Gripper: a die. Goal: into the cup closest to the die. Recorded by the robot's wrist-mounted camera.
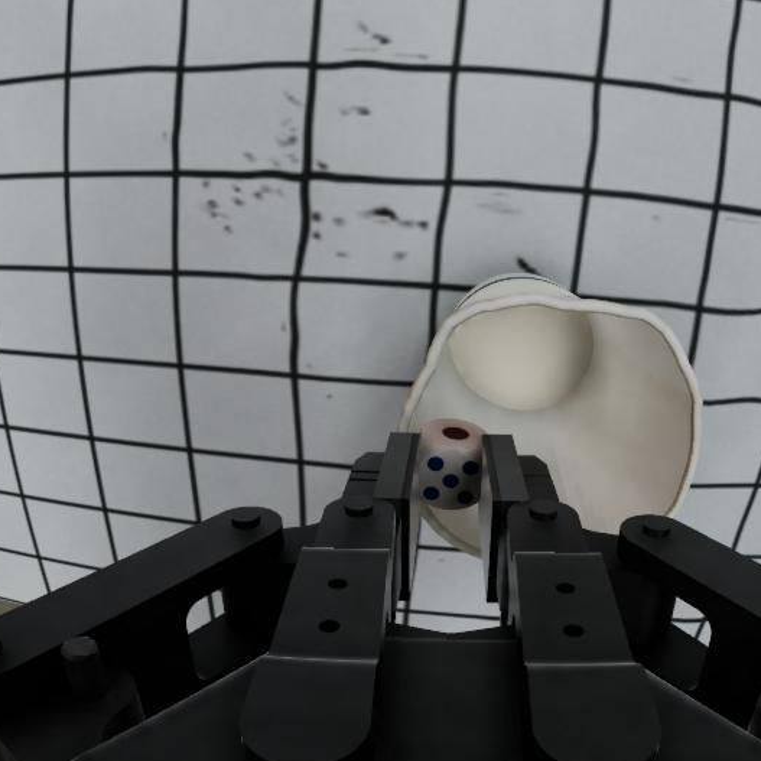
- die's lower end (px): [451, 447]
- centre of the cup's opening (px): [559, 441]
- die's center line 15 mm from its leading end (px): [450, 479]
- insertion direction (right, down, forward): [0.05, -0.38, 0.92]
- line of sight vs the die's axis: 28°
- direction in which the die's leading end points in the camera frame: [0.05, -0.37, 0.93]
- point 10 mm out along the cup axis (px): [565, 462]
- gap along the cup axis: 1.0 mm
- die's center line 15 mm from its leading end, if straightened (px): [450, 479]
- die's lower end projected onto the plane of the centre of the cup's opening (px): [451, 445]
